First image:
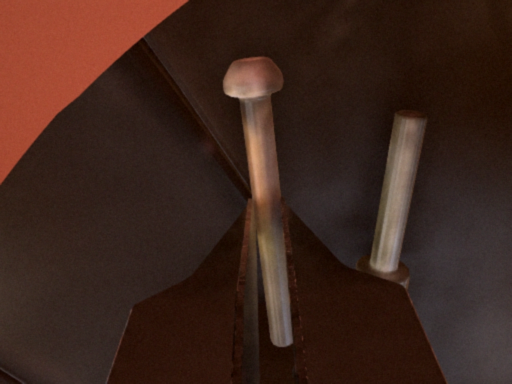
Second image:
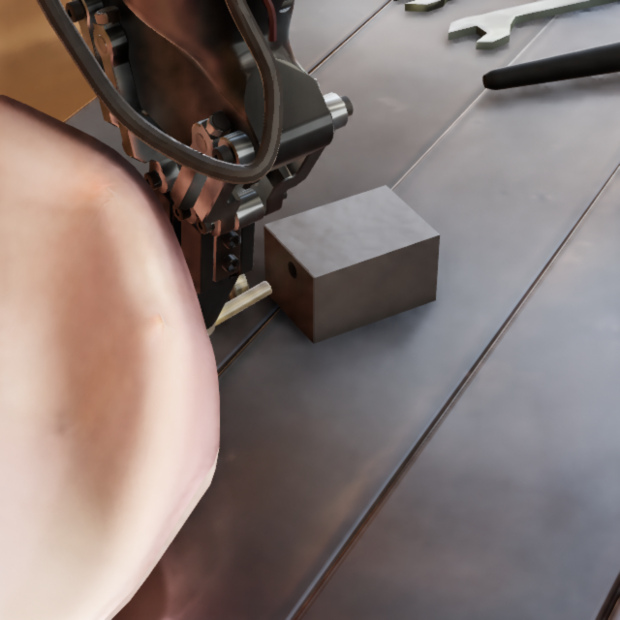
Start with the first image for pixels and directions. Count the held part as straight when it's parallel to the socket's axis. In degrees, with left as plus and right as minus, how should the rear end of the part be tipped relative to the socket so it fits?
-9°
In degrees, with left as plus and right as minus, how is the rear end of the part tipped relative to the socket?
+9°
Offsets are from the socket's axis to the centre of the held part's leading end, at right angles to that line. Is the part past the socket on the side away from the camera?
No
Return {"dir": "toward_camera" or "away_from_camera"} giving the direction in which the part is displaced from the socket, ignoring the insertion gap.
{"dir": "toward_camera"}
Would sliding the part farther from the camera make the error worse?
No
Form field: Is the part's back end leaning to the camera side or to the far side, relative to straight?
The back end leans 6° to the far side.
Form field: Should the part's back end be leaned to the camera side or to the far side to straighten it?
The back end should be leaned 6° to the camera side.
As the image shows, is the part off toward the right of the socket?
No
